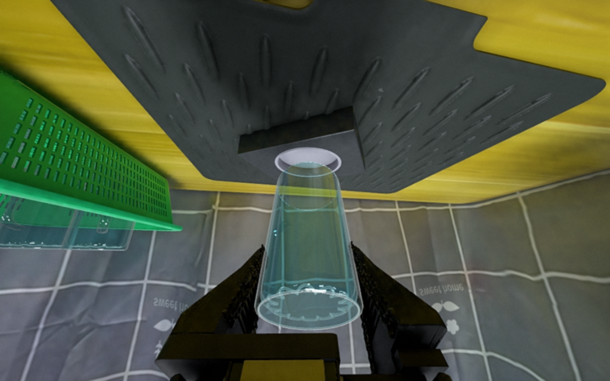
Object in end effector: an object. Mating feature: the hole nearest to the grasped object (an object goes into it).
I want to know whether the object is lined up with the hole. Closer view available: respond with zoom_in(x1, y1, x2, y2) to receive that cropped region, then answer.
zoom_in(140, 90, 430, 380)
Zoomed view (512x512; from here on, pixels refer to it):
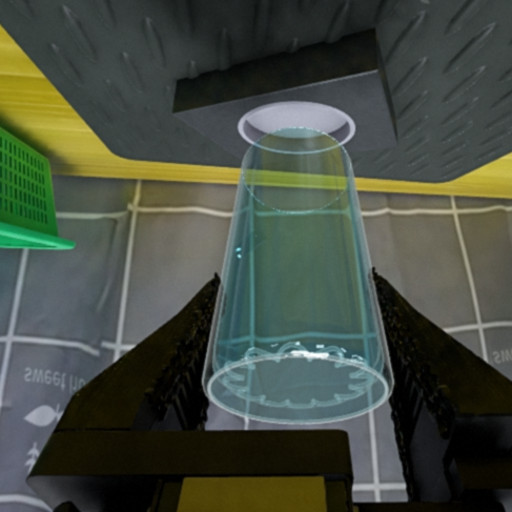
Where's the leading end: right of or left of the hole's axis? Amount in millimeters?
right, 0.6 mm
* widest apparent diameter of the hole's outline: 108 px
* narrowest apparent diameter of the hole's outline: 47 px
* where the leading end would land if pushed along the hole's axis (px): (297, 131)
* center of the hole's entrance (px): (296, 131)
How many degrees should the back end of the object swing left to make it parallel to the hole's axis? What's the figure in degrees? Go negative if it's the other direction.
1
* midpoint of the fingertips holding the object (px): (296, 283)
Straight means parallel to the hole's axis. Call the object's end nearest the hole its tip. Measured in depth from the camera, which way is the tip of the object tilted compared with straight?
Away from the camera
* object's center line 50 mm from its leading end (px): (296, 228)
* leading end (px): (296, 174)
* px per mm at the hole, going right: 1.4
